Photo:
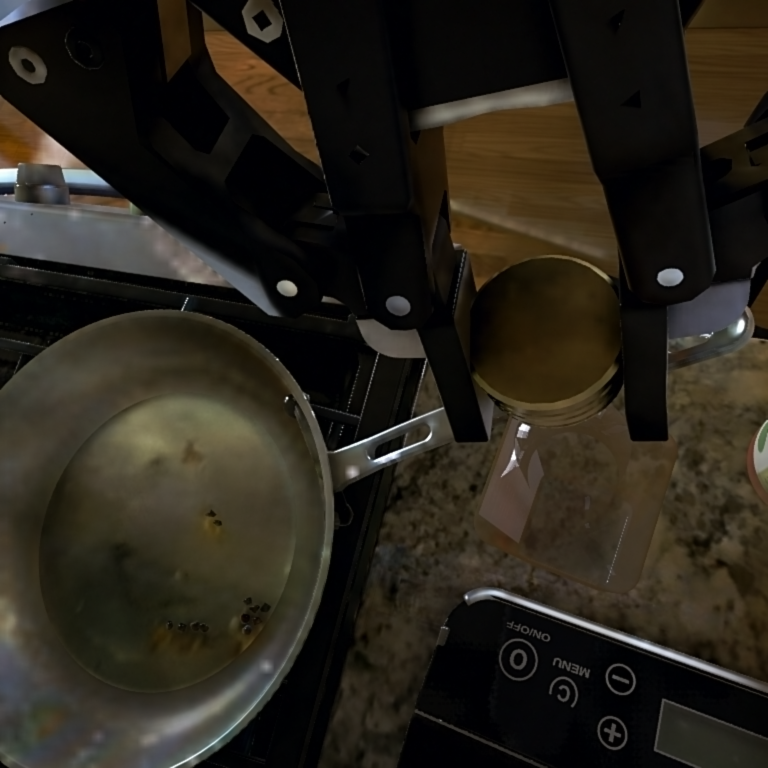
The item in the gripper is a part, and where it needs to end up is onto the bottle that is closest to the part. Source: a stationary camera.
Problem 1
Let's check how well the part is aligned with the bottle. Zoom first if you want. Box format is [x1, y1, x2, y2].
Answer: [318, 210, 768, 660]
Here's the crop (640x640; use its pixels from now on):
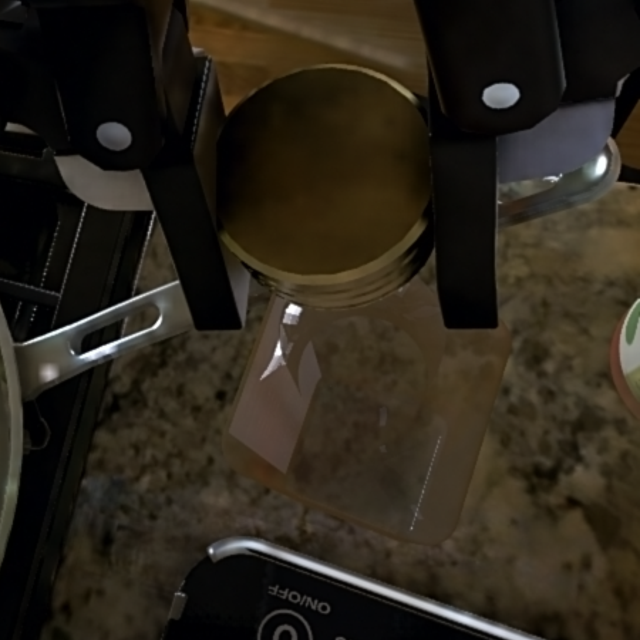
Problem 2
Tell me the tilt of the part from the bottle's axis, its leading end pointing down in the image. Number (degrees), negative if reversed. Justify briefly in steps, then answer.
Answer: Leading end at (332, 207)
10 mm back along its center line: (323, 185)
If it were straight, that would be at (329, 184)
The difference has a component of 0.5 px down in the image
At about 6.83 px/mm, that's 0.5 / 6.83 = 0.1 mm
Its tail end leans asin(0.1 / 10) = 1° that way, so its leading end points up in the image
Answer: -1
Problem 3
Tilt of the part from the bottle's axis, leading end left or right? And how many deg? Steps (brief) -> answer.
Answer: Leading end at (332, 207)
10 mm back along its center line: (323, 185)
If it were straight, that would be at (329, 184)
The difference has a component of 6.0 px left
At about 7.53 px/mm, that's 6.0 / 7.53 = 0.8 mm
Its tail end leans asin(0.8 / 10) = 5° that way, so its leading end points right
Answer: 5 degrees right
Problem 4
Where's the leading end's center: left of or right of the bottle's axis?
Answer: Left
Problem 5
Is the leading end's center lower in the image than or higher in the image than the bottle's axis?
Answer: Higher
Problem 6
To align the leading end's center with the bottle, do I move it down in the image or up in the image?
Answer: Down
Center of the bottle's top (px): (359, 332)
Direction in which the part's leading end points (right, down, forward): [0.35, 0.27, 0.90]
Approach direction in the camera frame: [0.27, 0.29, 0.92]
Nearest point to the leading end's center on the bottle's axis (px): (359, 313)
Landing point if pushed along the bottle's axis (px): (335, 235)
